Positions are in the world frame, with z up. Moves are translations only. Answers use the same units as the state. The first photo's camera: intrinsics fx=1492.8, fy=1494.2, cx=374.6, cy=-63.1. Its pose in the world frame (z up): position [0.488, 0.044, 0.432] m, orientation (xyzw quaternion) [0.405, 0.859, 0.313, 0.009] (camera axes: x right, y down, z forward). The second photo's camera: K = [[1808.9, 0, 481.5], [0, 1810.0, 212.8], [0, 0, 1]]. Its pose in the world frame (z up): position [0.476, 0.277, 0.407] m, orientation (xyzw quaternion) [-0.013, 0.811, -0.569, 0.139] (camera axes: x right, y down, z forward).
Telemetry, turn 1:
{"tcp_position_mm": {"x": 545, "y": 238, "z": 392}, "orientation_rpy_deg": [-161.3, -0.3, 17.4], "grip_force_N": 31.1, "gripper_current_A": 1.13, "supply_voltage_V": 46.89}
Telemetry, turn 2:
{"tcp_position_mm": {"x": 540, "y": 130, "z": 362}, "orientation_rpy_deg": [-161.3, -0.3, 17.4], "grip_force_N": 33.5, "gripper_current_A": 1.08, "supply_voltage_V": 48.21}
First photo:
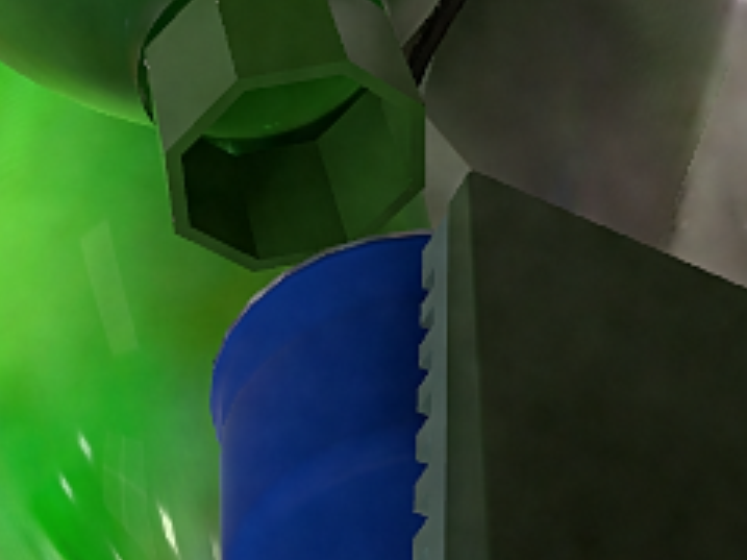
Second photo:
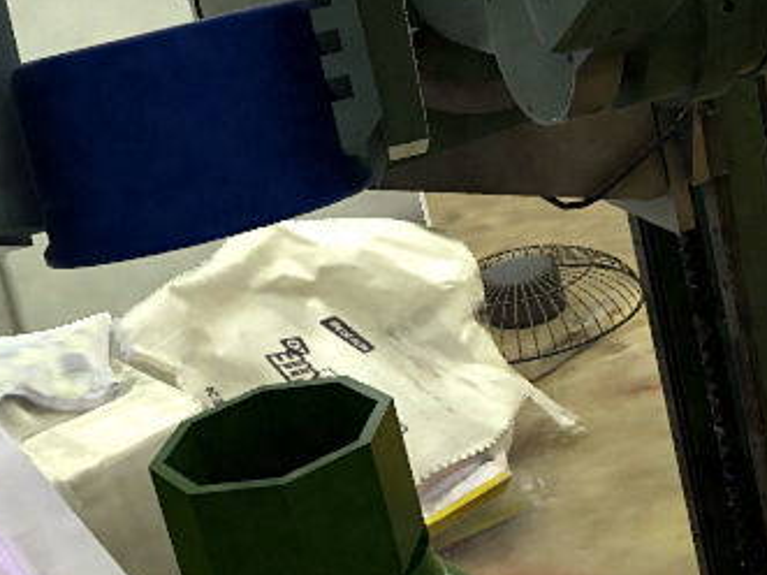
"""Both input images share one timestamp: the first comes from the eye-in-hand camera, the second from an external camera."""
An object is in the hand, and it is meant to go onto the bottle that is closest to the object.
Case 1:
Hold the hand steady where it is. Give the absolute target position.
{"x": 540, "y": 130, "z": 362}
